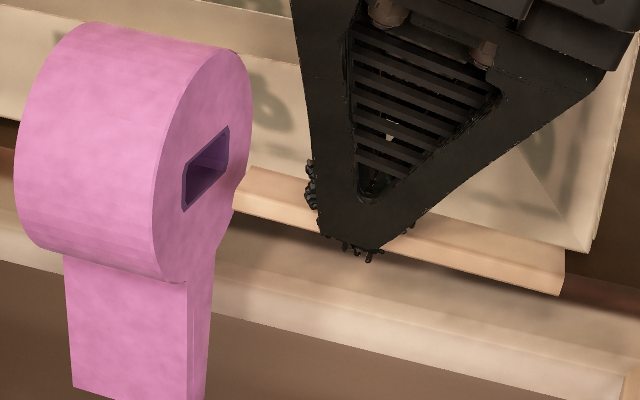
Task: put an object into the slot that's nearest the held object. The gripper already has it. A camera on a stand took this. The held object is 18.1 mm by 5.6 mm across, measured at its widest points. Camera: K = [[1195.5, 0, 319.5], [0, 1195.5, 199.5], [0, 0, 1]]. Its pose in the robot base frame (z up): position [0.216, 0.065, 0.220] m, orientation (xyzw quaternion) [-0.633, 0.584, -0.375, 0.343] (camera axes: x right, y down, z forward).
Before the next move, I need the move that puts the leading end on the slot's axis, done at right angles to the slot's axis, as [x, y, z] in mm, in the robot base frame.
[4.1, -1.3, 0.4]
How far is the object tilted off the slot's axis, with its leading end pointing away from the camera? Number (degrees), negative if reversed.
-10.5
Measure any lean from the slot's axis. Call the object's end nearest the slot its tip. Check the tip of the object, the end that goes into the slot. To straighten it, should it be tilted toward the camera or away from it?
Away from it
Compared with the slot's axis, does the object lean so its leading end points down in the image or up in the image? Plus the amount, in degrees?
1.1° up
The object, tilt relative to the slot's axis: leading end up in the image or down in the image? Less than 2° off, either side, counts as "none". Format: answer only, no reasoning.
none
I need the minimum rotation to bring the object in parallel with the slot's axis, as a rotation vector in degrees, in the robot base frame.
[-6, 2, -9]
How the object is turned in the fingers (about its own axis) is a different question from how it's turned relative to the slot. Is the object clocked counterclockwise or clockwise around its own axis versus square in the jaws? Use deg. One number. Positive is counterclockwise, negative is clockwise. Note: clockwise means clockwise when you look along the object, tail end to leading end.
-5.6
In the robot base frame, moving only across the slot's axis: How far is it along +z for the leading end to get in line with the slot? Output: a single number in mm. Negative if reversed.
0.4
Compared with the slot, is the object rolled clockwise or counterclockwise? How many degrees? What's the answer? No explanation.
4.9° clockwise
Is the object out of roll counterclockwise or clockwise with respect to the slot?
clockwise
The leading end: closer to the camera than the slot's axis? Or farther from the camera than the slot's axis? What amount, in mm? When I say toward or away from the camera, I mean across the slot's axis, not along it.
3.5 mm closer
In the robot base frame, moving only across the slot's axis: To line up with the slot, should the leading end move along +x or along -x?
+x
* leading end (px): [242, 186]
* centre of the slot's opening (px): [206, 167]
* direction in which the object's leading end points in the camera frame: [-0.96, -0.25, 0.09]
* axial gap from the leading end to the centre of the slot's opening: 11.7 mm
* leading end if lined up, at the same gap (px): [248, 178]
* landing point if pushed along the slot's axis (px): [199, 176]
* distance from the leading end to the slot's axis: 4.3 mm
